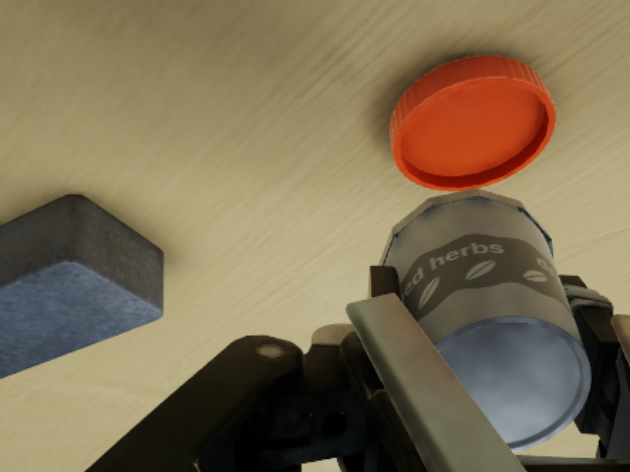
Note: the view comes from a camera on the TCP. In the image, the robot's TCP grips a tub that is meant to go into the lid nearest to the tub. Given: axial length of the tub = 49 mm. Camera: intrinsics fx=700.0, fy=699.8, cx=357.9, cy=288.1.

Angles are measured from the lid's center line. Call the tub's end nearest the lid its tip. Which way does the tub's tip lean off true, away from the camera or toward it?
Away
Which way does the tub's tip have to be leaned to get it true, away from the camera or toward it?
Toward
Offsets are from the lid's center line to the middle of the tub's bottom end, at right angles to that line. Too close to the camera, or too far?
Too close.
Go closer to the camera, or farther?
Farther.
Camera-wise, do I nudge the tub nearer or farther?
farther
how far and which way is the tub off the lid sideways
12 mm left
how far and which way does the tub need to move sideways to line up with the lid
12 mm right
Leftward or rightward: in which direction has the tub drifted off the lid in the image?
Leftward
